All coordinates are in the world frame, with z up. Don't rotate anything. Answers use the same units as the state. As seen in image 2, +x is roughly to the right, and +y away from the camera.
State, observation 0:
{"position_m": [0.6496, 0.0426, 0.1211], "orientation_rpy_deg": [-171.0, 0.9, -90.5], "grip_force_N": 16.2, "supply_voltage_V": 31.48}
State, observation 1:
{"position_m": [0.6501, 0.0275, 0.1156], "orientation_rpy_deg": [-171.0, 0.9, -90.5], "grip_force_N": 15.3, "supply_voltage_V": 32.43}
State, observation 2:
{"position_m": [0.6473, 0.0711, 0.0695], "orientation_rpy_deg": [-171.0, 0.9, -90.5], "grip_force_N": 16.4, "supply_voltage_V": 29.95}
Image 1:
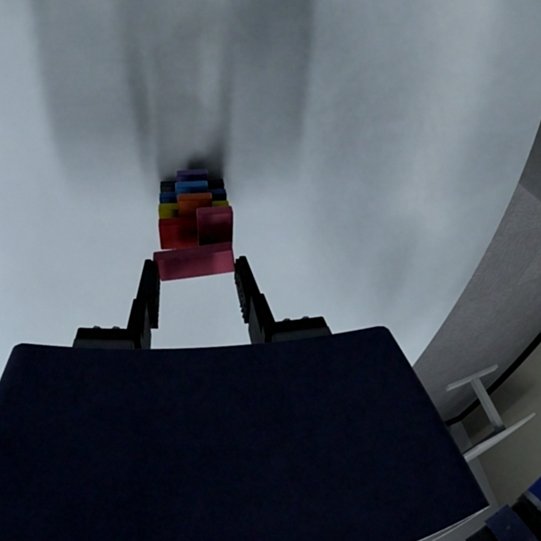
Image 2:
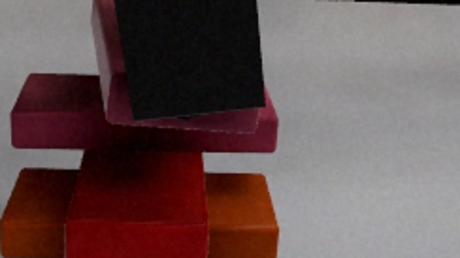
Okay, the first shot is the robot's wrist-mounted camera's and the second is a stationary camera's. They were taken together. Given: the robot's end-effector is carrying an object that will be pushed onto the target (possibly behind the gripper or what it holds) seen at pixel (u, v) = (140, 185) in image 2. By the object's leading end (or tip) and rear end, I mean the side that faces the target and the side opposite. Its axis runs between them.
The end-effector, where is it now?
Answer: [0.6473, 0.0711, 0.0695]
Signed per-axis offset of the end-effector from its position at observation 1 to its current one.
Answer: [-0.0028, 0.0436, -0.0461]
